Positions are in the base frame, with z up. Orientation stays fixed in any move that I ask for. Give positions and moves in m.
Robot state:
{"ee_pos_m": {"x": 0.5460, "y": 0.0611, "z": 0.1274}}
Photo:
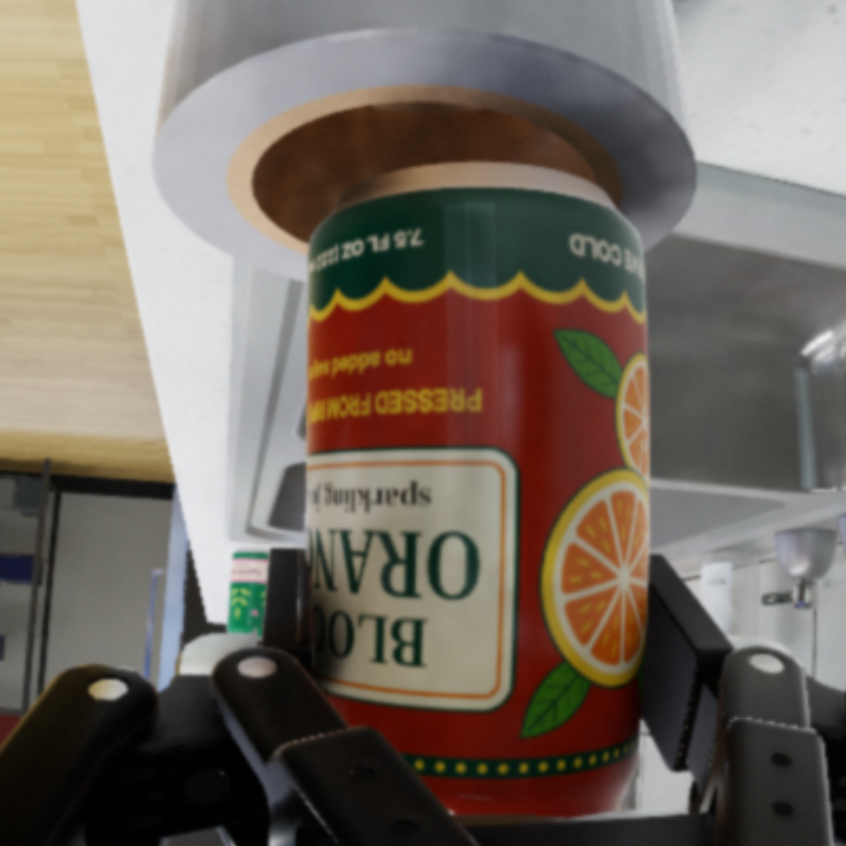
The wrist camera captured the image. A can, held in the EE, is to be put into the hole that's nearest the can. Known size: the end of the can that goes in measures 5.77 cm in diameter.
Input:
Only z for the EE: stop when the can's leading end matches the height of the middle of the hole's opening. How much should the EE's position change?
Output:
{"x": 0.0000, "y": 0.0000, "z": -0.0055}
